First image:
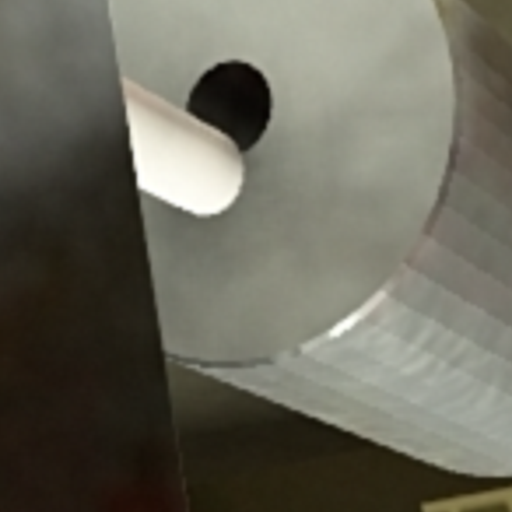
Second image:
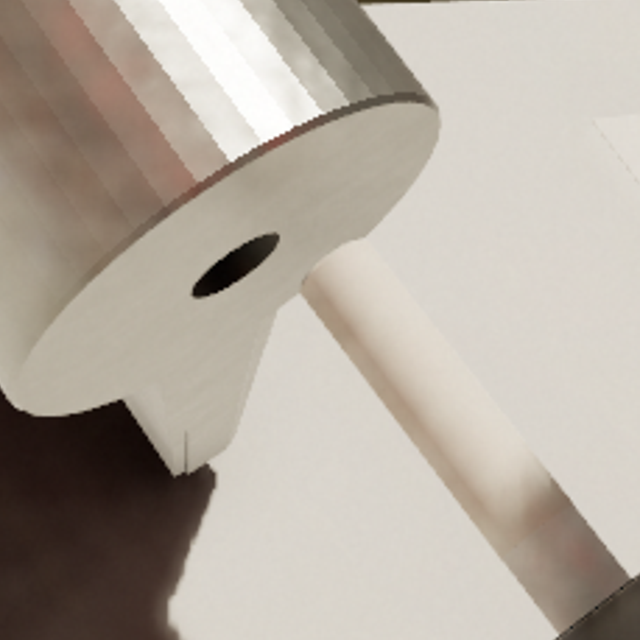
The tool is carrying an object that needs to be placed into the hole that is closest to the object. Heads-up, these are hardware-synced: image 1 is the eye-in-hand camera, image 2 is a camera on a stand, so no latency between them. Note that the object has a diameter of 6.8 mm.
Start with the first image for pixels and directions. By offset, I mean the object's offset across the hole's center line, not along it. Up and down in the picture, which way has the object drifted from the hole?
Down

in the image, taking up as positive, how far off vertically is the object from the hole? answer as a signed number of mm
-5.5 mm

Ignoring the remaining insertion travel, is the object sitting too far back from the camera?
No.

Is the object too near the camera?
Yes

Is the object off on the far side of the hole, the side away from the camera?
No
